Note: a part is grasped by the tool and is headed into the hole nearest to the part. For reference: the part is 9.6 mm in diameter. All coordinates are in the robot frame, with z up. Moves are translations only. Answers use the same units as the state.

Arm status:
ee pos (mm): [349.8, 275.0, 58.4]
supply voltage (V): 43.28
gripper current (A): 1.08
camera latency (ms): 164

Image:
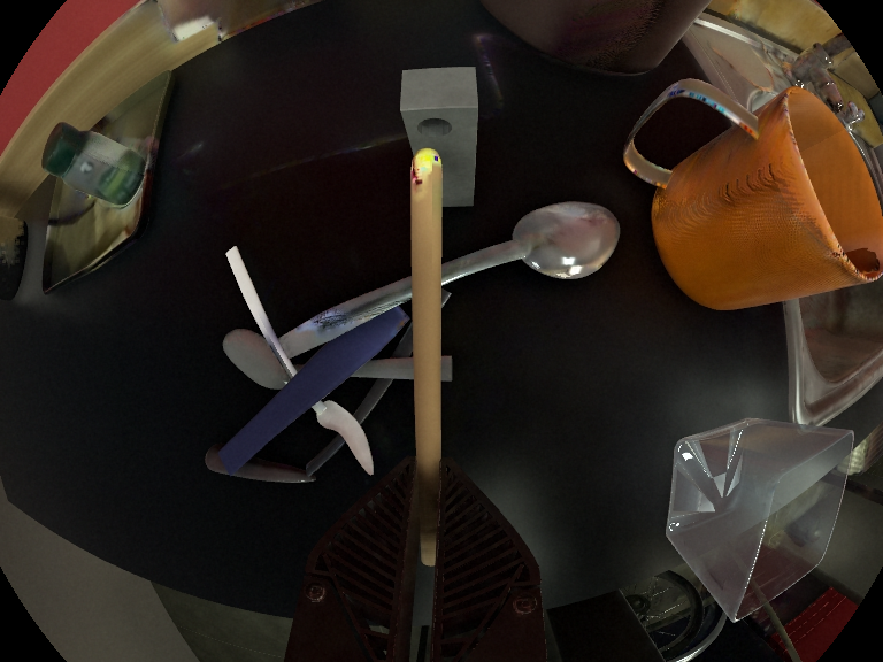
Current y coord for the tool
275.0 mm
